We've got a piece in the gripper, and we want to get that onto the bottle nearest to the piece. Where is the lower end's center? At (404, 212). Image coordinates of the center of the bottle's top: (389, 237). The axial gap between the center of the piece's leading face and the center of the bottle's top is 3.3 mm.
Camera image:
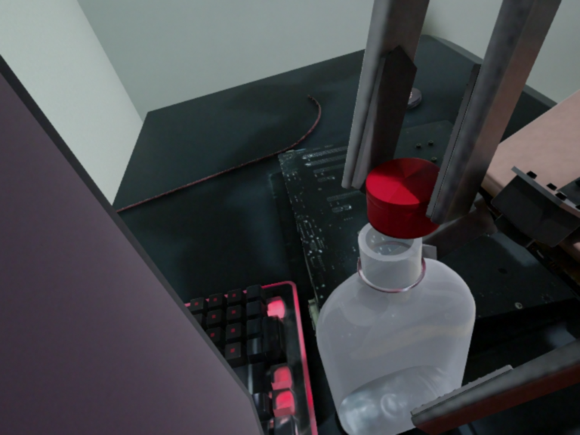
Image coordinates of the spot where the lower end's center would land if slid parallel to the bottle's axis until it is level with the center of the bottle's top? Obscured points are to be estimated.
(404, 218)

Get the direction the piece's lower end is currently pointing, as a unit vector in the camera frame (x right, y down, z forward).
[0.21, 0.73, 0.66]

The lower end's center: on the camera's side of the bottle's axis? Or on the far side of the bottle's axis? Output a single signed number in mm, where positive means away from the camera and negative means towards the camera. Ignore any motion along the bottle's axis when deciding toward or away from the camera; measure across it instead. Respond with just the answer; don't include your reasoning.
11.4

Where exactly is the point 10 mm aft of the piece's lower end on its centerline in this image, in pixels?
(404, 194)

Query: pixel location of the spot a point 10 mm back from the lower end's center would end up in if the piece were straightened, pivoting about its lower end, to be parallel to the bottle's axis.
(404, 194)

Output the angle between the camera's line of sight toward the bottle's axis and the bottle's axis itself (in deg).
44

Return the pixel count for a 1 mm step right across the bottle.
2.6
